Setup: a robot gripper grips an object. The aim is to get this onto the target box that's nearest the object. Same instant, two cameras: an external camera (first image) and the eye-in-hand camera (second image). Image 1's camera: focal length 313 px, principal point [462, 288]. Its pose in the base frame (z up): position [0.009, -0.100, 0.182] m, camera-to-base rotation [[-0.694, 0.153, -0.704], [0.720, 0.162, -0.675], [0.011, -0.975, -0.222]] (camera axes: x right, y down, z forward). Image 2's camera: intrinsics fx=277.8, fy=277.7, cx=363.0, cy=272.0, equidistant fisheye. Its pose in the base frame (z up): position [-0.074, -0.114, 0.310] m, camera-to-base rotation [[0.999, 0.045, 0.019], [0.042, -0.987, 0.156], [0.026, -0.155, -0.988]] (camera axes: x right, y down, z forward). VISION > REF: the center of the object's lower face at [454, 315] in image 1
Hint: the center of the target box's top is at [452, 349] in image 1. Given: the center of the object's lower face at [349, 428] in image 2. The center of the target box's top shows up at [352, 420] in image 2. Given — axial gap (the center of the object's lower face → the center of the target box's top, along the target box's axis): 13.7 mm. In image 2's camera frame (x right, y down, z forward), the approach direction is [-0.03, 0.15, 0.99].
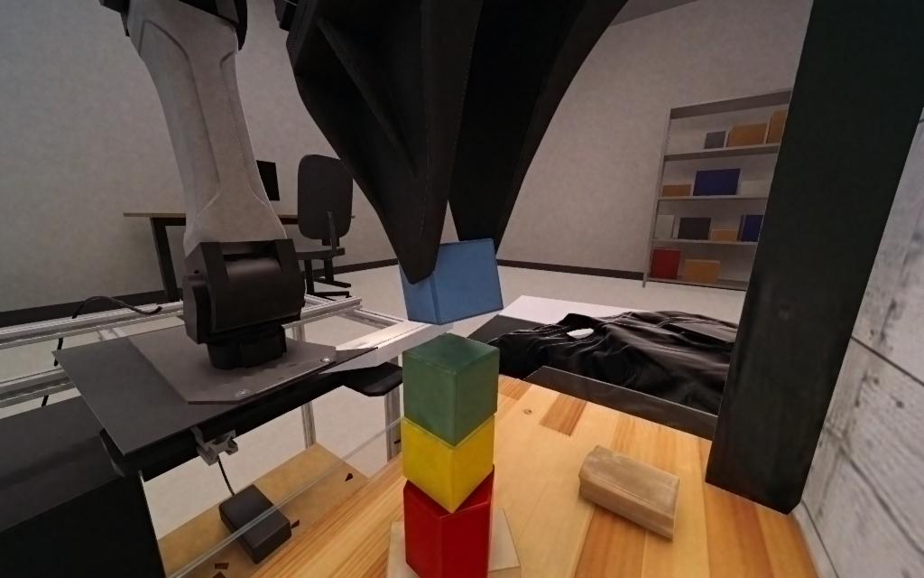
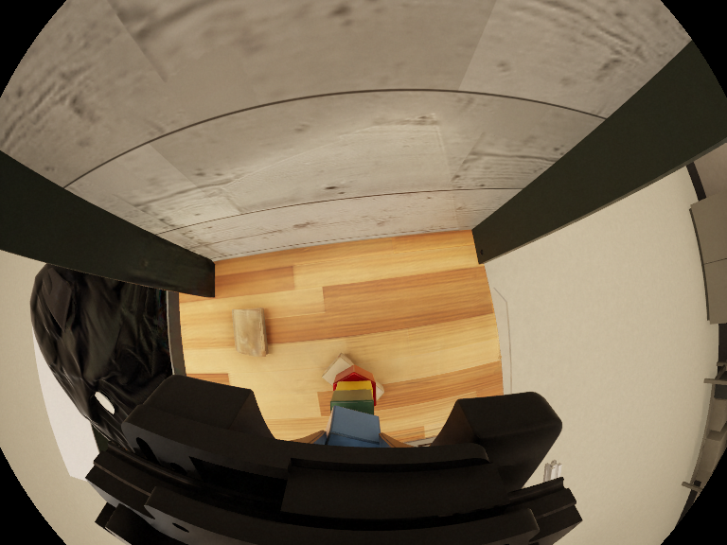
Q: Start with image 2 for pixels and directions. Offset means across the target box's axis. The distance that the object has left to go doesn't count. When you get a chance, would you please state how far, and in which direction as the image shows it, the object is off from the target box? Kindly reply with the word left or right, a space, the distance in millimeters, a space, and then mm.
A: left 2 mm
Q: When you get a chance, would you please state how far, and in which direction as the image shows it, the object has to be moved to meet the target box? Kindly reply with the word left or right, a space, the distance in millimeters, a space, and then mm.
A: right 2 mm
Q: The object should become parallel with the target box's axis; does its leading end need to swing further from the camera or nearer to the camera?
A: Further
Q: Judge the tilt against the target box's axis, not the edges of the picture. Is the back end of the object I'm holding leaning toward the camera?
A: No.
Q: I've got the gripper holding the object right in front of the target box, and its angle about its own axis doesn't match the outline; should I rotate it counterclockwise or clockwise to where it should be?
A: Rotate it 19° counterclockwise.
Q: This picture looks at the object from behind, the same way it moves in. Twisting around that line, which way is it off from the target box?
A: Clockwise.
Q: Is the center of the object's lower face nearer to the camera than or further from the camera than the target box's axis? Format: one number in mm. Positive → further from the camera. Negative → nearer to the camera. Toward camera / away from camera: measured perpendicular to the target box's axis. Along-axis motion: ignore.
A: +1
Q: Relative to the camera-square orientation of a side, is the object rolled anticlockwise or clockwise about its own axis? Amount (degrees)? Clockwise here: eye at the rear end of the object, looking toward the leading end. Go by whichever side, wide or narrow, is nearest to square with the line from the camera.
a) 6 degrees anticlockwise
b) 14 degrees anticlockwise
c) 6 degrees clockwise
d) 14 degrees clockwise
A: d
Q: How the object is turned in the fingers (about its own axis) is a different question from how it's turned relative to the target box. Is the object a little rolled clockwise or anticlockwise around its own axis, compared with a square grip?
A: Clockwise
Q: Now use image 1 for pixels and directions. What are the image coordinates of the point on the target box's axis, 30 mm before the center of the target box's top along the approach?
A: [452, 276]
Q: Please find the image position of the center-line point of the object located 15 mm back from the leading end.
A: [447, 279]
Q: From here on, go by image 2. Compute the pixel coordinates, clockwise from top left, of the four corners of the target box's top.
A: [329, 401], [373, 400], [374, 438], [332, 439]
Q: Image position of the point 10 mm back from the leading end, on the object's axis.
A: [349, 438]
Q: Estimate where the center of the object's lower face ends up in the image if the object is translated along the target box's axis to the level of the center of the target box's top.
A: [350, 421]
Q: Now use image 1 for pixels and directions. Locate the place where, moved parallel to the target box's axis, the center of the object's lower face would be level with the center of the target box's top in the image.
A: [453, 347]
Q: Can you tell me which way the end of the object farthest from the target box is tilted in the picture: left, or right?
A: Left
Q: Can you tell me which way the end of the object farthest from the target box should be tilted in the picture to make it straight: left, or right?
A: Right
